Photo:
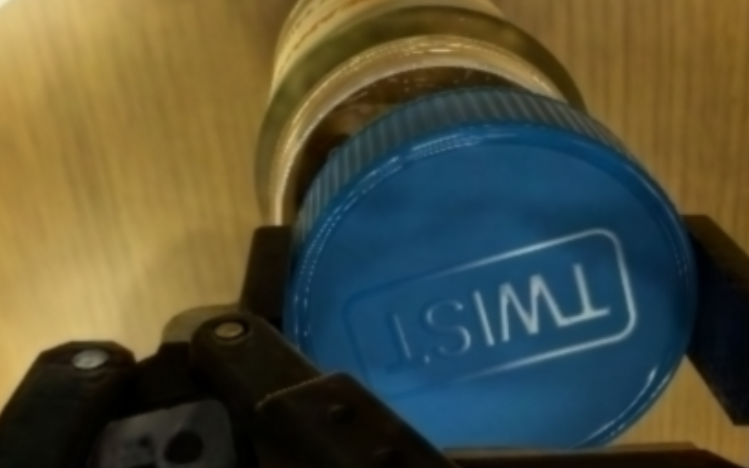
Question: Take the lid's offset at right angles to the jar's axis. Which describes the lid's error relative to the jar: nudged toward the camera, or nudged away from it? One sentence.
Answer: It's nudged away from the camera.

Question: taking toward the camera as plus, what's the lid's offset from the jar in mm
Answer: -10 mm

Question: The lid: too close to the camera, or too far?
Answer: Too far

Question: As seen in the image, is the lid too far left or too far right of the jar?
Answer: Too far right
